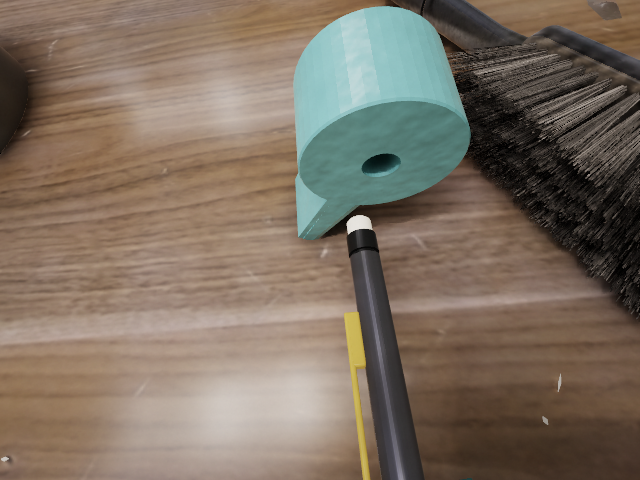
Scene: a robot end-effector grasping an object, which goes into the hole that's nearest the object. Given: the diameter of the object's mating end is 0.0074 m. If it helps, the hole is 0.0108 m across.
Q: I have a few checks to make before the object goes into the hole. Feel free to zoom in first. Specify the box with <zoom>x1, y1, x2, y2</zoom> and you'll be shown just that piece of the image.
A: <zoom>210, 150, 430, 370</zoom>
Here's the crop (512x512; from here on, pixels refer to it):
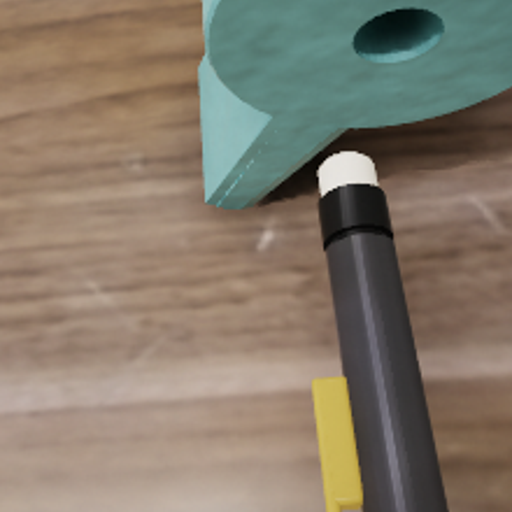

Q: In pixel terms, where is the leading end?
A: (345, 164)

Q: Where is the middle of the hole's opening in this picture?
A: (397, 37)

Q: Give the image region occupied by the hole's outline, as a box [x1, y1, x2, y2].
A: [352, 8, 444, 62]

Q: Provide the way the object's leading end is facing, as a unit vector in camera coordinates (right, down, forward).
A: [-0.07, -0.84, 0.53]

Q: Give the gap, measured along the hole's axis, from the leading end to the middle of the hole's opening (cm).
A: 1.58

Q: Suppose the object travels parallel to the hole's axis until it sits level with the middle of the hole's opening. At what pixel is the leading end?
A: (329, 45)

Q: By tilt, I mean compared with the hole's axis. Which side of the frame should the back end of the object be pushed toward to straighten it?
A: Left

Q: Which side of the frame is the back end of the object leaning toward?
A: Right

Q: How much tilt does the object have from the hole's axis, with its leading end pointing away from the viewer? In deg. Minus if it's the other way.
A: 10

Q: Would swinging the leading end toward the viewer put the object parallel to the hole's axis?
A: yes
